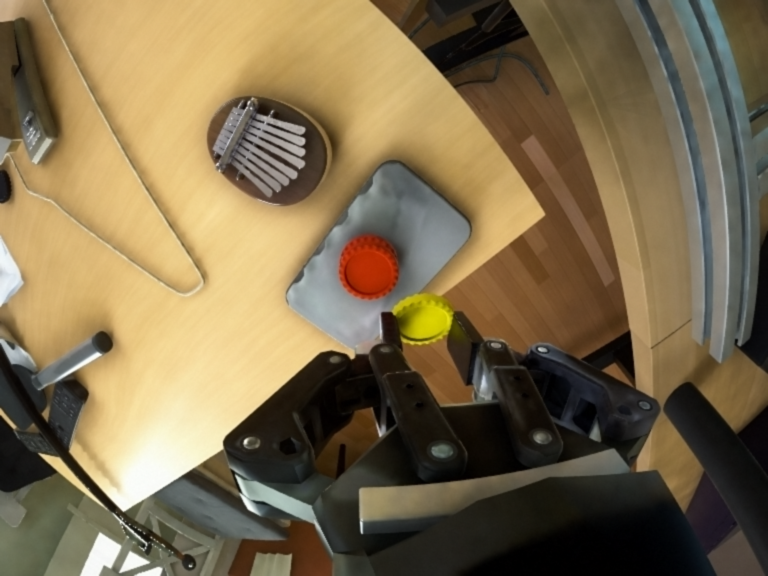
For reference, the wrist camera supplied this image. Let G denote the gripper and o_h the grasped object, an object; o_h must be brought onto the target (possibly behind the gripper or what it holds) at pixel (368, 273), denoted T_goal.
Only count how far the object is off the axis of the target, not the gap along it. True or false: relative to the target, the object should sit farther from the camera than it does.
False
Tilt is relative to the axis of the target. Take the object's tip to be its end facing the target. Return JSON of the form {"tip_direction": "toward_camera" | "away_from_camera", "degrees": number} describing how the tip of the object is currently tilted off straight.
{"tip_direction": "toward_camera", "degrees": 16}
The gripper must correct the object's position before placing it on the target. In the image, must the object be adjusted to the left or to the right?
To the left
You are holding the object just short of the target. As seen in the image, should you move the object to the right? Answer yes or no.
No
